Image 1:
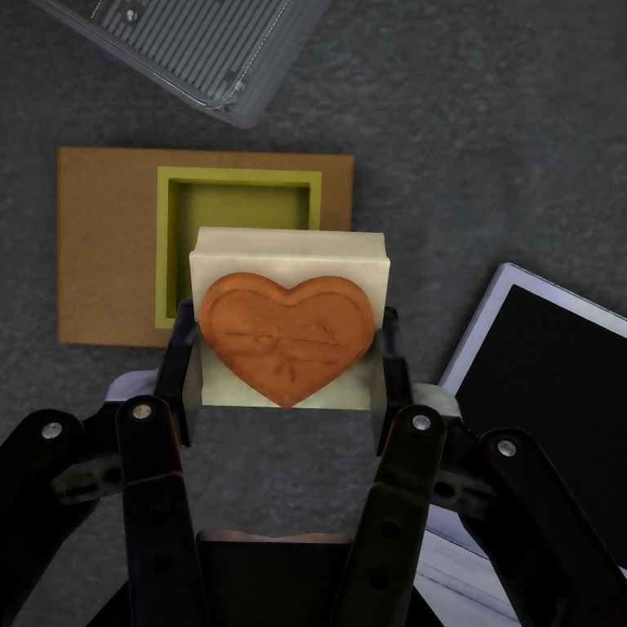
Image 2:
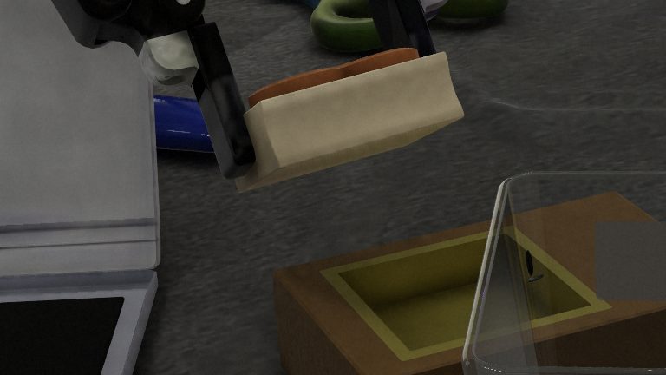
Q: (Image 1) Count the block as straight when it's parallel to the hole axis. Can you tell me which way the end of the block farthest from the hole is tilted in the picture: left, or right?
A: Right
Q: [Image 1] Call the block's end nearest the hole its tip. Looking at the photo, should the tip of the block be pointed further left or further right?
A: It should be pointed further right.
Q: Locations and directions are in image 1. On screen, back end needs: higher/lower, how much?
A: Higher, 28°
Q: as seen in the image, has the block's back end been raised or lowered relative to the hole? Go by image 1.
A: it's been lowered.
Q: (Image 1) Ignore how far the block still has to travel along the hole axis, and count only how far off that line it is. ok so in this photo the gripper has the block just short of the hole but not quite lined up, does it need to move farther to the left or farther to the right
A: farther to the left
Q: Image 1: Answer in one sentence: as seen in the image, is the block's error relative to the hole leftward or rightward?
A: Its error is rightward.
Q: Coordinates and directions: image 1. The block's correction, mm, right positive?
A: -22.9 mm
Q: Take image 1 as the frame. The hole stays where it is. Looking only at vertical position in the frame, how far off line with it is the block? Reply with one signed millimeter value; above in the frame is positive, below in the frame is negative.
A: -17.3 mm
